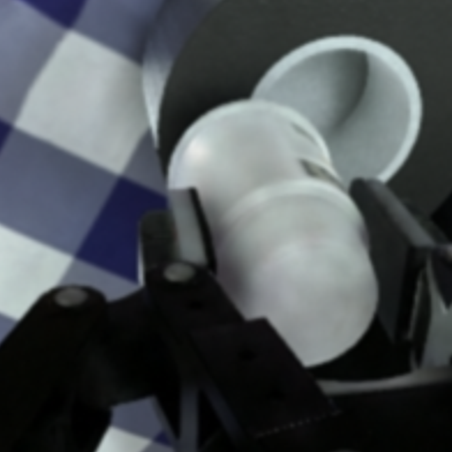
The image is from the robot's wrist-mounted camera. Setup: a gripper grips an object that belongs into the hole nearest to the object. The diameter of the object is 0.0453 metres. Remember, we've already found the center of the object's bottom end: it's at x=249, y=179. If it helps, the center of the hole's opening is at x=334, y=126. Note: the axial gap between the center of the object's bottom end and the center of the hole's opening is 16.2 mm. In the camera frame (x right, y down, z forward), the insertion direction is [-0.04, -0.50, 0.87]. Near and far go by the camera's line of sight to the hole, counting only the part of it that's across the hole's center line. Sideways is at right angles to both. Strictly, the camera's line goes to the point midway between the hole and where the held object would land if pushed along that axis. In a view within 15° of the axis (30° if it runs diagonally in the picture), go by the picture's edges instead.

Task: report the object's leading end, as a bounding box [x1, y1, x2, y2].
[167, 98, 328, 253]
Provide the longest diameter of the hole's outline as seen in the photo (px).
165 px
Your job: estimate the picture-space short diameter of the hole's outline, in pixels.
139 px
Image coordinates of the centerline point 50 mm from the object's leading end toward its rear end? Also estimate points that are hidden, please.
x=288, y=262
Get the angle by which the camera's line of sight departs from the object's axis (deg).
23°
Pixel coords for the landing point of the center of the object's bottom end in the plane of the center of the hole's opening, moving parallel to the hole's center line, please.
x=237, y=150
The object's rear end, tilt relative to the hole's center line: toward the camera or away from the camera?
toward
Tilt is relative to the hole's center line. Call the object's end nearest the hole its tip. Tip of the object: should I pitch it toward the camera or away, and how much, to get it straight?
Toward, 10°
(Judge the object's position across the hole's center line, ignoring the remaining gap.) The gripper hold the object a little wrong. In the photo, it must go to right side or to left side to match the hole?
Right side
